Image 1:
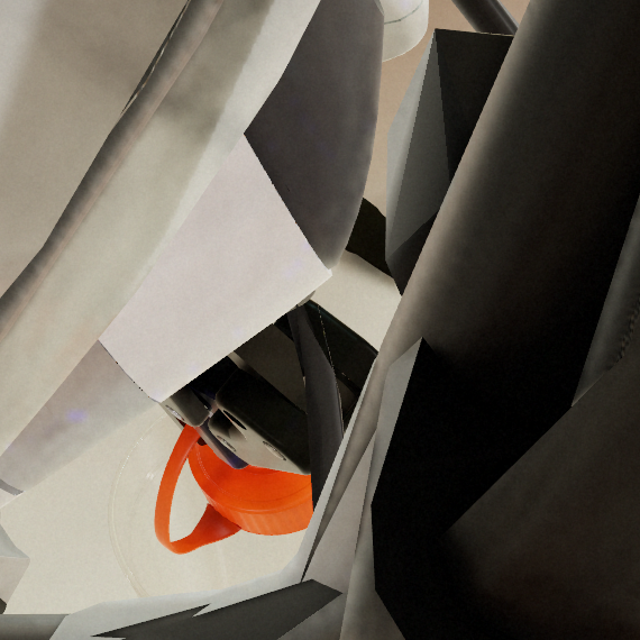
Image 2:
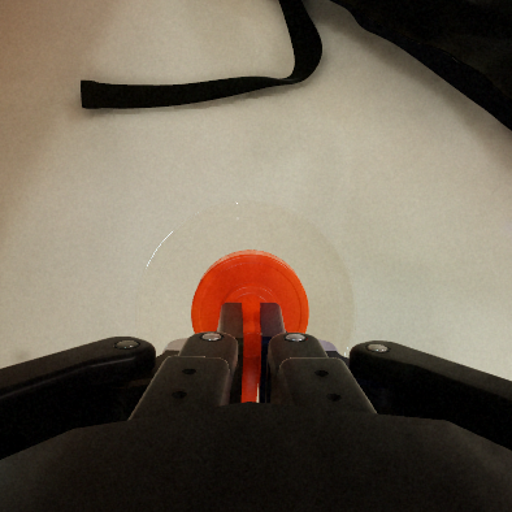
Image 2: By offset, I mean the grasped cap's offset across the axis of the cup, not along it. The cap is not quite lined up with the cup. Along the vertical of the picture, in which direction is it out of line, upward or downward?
Downward
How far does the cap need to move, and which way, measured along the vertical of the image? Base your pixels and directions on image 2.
5 mm toward the top
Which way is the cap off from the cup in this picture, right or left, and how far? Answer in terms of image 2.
Right, 1 mm
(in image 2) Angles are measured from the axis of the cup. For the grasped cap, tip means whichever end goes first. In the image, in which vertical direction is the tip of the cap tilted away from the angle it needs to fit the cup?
Up
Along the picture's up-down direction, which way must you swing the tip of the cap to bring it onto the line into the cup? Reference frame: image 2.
Downward
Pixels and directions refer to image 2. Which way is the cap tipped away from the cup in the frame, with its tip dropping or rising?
rising
